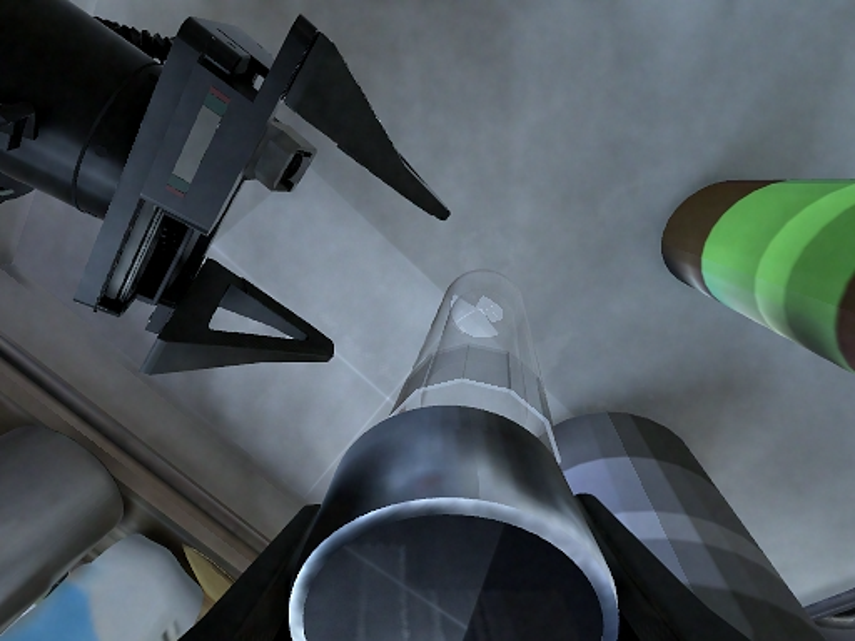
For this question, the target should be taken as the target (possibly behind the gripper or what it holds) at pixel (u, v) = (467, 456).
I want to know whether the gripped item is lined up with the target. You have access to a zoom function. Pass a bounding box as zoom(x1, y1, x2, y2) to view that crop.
zoom(210, 201, 650, 641)
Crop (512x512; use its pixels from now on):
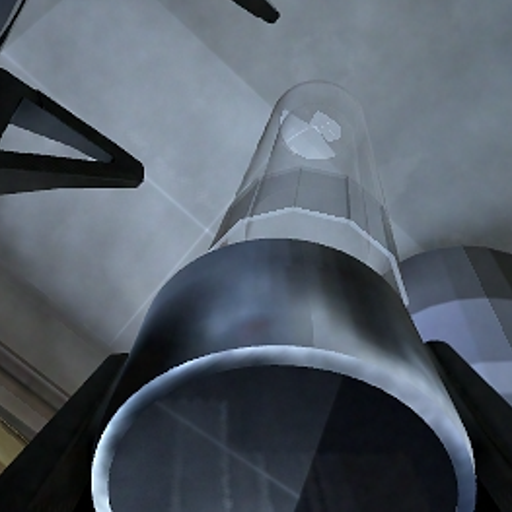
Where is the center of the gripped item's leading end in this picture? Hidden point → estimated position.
(276, 362)
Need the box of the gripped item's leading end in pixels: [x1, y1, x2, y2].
[138, 238, 417, 466]
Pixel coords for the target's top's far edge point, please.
(290, 371)
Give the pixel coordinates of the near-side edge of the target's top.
(312, 209)
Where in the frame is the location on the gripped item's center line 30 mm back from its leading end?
(280, 499)
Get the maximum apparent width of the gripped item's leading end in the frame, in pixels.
279 px
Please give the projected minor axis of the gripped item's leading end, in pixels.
228 px
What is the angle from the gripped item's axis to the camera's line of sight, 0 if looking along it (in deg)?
44°
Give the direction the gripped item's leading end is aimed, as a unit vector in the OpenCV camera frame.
[0.04, -0.27, 0.96]
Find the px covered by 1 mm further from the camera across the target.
2.7
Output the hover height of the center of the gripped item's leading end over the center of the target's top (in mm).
24.9 mm
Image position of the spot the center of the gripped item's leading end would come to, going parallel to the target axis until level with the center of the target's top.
(287, 291)
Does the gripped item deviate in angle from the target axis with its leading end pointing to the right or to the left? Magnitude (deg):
left, 8°
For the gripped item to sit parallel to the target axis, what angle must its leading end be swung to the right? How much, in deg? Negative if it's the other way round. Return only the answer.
8
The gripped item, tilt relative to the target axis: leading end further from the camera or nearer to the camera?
further
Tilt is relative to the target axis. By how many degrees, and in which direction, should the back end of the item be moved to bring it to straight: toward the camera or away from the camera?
6°, away from the camera
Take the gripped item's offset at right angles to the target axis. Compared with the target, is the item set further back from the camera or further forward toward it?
Further forward
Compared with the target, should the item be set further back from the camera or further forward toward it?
Further back
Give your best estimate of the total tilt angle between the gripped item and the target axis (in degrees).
10°
